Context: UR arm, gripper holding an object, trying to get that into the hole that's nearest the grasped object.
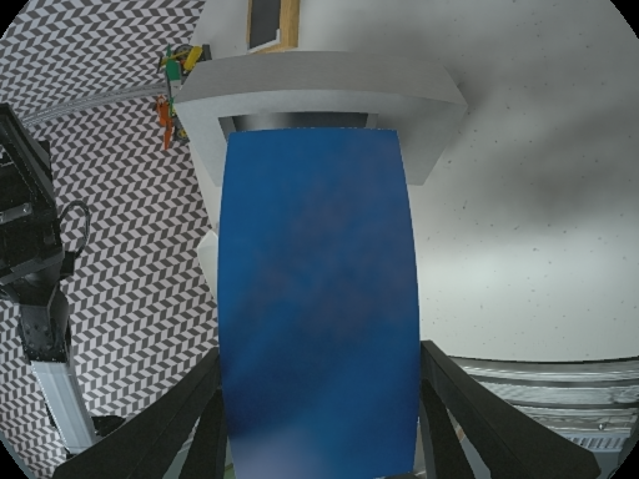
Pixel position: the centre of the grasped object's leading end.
(313, 154)
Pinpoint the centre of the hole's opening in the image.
(298, 146)
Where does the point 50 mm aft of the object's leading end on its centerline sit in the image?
(315, 252)
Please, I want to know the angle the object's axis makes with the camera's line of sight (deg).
59°
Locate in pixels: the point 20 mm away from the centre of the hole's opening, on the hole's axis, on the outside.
(297, 176)
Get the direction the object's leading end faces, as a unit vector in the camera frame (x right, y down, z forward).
[-0.03, -0.98, 0.21]
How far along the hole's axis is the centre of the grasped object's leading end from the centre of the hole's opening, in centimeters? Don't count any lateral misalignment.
0.66 cm
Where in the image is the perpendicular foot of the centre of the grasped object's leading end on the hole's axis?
(298, 155)
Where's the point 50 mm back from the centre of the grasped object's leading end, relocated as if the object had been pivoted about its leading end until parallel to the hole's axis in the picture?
(314, 247)
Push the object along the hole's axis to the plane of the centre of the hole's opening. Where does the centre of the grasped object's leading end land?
(312, 144)
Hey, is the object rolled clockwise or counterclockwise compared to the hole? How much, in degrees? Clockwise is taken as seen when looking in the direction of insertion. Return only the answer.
0°
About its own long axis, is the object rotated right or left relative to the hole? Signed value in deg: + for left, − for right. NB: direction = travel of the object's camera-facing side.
0
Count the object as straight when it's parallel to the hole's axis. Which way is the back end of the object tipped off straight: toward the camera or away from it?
The back end is tipped away from the camera.
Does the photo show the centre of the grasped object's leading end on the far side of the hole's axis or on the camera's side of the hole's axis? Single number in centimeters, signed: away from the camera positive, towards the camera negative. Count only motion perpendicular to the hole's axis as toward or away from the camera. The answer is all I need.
-0.11
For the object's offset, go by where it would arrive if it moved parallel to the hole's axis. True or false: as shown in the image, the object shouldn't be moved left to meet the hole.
False
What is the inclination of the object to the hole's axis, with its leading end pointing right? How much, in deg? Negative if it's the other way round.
-1
